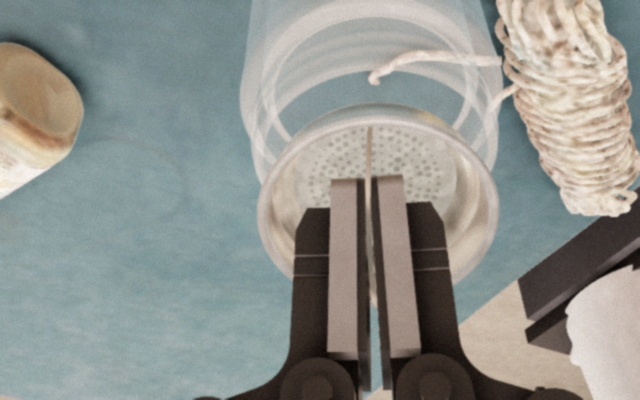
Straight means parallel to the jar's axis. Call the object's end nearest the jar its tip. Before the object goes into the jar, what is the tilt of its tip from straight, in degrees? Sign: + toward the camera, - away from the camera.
-12°

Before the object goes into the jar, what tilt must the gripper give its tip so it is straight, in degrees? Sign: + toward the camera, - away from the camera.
+12°

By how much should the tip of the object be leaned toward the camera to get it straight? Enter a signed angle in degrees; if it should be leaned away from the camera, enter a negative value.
12°
